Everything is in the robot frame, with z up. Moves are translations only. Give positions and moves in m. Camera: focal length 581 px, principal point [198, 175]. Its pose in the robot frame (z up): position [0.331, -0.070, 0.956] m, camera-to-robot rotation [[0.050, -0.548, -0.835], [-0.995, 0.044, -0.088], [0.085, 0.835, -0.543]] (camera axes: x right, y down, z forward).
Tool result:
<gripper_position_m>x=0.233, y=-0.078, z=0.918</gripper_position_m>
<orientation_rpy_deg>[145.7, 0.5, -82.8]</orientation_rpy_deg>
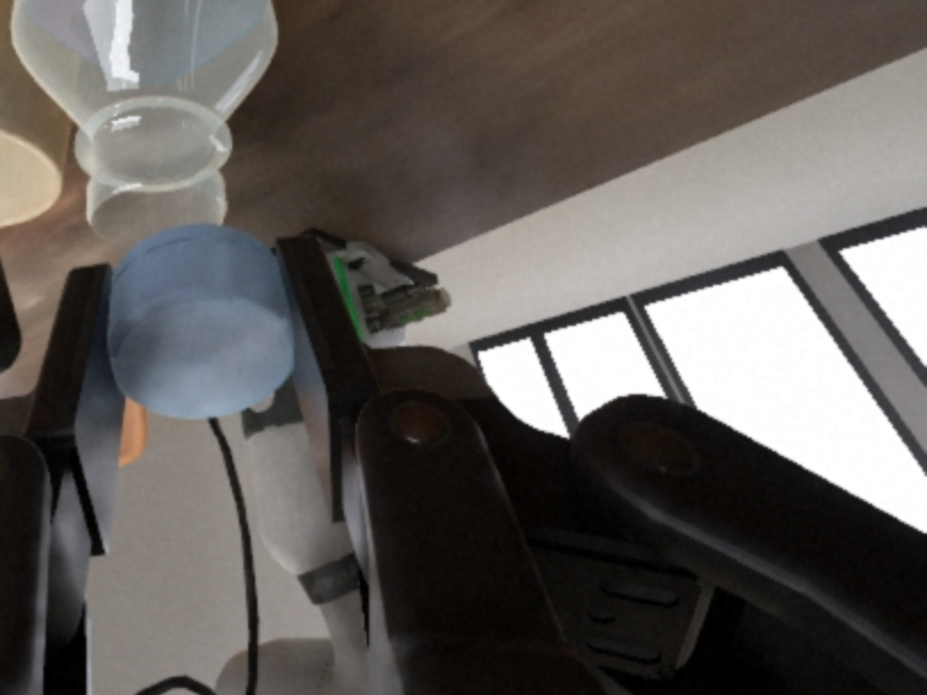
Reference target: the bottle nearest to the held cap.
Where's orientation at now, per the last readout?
[145.7, 0.5, -82.8]
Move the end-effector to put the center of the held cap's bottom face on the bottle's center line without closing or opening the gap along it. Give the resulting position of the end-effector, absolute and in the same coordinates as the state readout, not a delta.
x=0.233, y=-0.072, z=0.918
